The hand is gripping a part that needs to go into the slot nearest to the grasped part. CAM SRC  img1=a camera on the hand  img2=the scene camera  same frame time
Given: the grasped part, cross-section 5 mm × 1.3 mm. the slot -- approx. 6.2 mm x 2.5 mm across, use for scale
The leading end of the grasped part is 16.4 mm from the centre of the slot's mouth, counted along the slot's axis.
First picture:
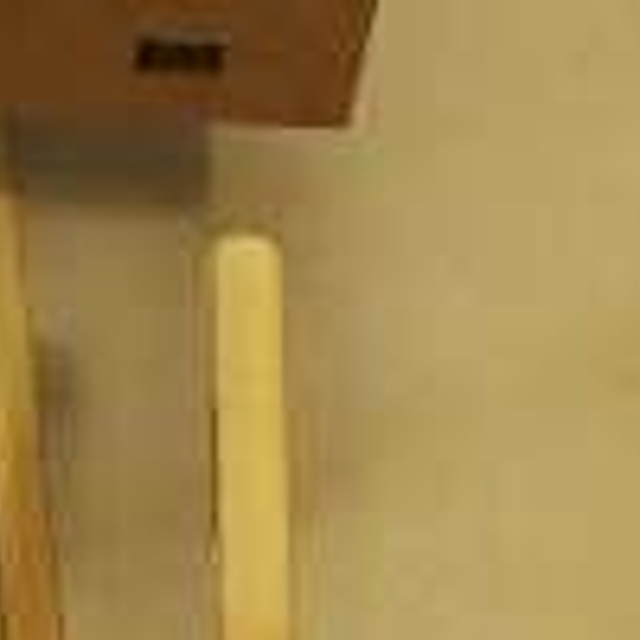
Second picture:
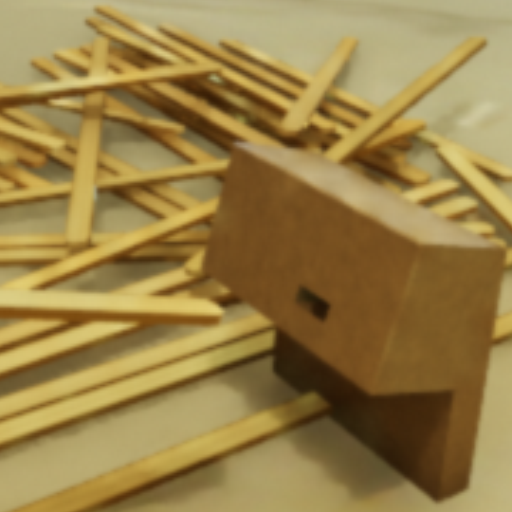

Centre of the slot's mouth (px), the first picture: (179, 57)
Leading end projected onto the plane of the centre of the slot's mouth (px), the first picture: (213, 61)
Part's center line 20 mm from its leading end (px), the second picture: (55, 305)
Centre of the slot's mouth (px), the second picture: (312, 303)
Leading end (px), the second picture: (219, 312)
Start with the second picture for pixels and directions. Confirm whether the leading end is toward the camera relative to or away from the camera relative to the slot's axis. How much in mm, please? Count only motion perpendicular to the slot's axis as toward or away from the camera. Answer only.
Toward, 2.2 mm
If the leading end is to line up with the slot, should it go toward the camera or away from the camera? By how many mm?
Away, 2.2 mm
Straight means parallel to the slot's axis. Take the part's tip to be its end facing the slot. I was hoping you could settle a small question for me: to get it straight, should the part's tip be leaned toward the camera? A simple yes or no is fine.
No
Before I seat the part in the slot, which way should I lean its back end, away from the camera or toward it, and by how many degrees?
Toward the camera, by 6.2 degrees.
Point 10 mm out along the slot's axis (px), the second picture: (250, 302)
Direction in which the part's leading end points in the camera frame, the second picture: [0.87, 0.04, 0.49]
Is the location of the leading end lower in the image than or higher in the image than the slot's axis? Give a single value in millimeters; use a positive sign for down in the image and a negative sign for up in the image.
+1.1
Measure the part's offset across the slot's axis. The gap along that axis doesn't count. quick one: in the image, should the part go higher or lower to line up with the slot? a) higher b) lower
a
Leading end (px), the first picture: (244, 242)
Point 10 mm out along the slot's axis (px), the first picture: (197, 167)
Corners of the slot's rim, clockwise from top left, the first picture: (137, 40), (224, 45), (219, 74), (133, 70)
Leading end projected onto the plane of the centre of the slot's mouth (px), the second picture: (324, 312)
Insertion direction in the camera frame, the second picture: [0.81, 0.00, 0.59]
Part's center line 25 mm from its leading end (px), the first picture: (253, 546)
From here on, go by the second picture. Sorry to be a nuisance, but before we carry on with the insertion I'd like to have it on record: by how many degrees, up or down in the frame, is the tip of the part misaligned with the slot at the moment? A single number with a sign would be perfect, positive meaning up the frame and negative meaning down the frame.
-2.0°
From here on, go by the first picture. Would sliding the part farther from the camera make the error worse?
Yes
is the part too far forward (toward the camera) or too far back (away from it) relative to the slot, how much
too far back, 0.8 mm
